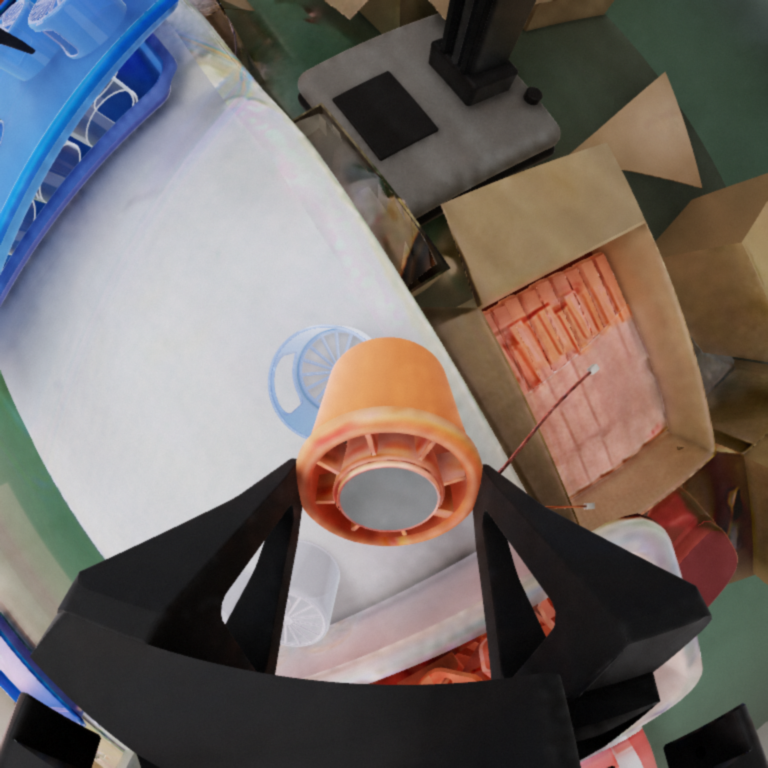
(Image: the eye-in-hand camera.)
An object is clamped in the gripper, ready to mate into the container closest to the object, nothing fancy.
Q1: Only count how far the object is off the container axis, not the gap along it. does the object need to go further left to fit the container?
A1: yes

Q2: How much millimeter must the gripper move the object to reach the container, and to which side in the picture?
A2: 28.8 mm to the left

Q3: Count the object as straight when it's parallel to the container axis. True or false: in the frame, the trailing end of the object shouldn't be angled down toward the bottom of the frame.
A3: True
